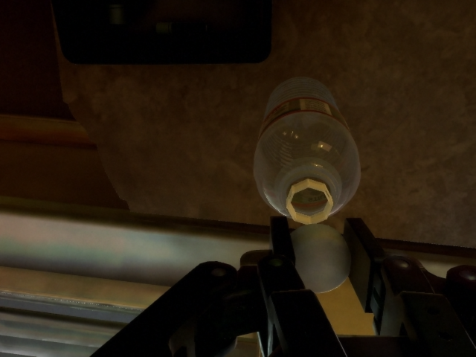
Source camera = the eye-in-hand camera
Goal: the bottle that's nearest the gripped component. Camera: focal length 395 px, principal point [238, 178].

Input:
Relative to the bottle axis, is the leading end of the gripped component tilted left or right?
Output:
Left
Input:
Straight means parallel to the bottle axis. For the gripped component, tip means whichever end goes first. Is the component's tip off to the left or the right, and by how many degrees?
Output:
The left, 6°
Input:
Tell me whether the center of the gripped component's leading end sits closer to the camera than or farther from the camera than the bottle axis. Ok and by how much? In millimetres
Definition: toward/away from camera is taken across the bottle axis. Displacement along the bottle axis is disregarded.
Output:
Farther, 6.3 mm
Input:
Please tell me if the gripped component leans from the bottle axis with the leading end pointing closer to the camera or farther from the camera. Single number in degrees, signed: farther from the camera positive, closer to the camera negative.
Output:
5
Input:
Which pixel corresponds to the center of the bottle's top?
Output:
[309, 205]
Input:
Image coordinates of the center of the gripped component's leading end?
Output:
[314, 252]
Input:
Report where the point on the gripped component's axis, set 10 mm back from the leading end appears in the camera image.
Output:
[317, 265]
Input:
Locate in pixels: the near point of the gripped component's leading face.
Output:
[311, 223]
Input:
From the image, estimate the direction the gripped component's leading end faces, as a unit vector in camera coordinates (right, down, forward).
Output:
[0.03, -0.32, 0.95]
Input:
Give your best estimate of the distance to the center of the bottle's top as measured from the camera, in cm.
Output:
19.9 cm
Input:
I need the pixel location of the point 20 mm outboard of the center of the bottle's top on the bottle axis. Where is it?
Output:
[311, 226]
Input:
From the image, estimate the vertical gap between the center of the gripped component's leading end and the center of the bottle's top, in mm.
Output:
31.1 mm
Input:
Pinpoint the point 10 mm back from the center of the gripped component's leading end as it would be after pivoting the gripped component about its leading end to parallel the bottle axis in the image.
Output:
[315, 267]
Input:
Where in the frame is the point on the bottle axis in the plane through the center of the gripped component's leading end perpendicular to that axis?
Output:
[313, 240]
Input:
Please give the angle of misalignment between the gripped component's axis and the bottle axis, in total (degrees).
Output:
7 degrees
